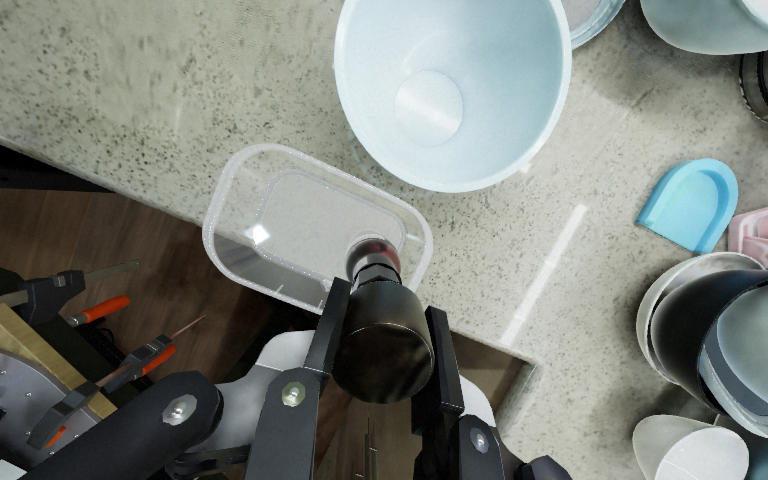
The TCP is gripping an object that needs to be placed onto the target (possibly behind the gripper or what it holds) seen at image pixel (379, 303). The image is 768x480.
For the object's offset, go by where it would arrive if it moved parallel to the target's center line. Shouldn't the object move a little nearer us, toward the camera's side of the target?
No

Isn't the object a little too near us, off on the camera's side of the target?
Yes

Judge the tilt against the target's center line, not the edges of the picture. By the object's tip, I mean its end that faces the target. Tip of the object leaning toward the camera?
Yes

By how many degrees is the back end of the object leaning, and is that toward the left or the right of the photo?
6°, toward the left.

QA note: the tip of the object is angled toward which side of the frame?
Right

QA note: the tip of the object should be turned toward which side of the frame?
Left
